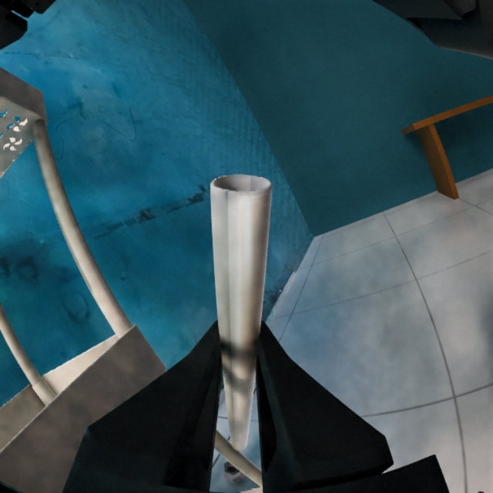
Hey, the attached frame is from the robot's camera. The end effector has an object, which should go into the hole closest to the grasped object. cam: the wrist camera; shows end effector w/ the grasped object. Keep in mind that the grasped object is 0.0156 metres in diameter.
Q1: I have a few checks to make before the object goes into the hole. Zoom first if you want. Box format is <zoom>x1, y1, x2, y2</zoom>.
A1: <zoom>180, 393, 280, 493</zoom>
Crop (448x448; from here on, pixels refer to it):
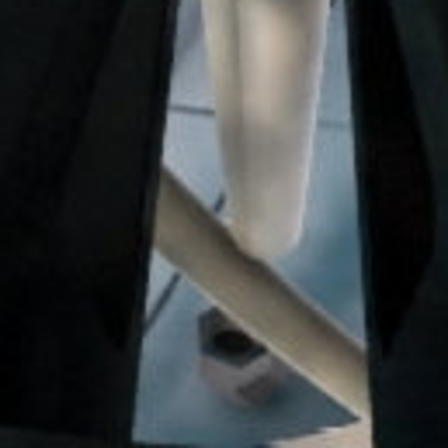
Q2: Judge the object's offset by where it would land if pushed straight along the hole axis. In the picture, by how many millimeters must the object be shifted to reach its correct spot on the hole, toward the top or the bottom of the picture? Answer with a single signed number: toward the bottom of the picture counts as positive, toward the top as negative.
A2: -9.0 mm
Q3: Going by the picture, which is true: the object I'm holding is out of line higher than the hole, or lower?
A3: lower
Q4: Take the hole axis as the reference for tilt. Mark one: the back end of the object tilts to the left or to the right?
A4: left
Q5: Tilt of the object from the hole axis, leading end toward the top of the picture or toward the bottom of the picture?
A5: up
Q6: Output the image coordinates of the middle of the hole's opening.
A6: [236, 332]
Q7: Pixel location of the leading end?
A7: [265, 228]
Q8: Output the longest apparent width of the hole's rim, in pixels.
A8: 53 px
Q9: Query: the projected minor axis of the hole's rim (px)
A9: 45 px
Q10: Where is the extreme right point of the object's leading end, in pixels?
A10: [301, 229]
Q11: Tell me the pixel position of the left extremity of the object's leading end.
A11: [229, 227]
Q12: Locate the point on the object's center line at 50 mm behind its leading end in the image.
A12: [265, 172]
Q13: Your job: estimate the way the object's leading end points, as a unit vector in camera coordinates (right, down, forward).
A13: [-0.02, 0.85, 0.53]
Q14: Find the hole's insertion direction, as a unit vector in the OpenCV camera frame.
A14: [-0.09, 0.90, 0.43]
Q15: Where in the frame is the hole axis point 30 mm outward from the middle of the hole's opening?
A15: [240, 312]
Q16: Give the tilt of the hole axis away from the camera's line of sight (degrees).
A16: 14 degrees
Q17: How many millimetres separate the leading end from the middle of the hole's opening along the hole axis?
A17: Can't tell exactly when looking along the axis: probably 119 to 161 mm. A side view would help.
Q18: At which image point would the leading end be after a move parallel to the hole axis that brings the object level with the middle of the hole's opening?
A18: [234, 356]
